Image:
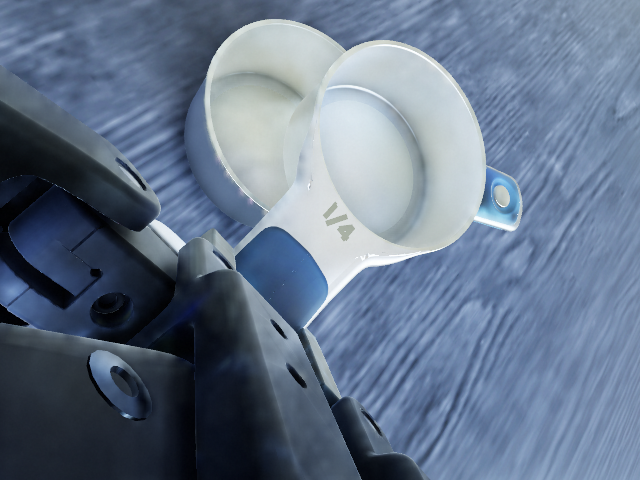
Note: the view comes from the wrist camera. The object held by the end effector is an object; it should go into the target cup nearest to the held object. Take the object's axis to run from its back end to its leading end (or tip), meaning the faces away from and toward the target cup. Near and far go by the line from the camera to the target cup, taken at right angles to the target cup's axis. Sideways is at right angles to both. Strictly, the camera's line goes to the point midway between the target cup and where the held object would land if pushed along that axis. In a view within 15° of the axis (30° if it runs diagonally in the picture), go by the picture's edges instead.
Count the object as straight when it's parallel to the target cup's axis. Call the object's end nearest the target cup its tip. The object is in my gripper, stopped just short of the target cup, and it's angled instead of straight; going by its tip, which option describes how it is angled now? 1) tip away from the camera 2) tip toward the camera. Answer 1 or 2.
1
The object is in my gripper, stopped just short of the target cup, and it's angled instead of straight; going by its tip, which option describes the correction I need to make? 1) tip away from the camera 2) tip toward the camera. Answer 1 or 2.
2
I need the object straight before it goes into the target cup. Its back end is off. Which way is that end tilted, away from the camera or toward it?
Toward the camera.
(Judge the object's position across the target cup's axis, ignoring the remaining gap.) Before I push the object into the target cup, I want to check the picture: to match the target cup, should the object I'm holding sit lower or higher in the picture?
higher
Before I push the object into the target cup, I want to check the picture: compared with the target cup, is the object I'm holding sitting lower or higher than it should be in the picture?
lower
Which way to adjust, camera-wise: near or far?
Near.
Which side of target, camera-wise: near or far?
Far.
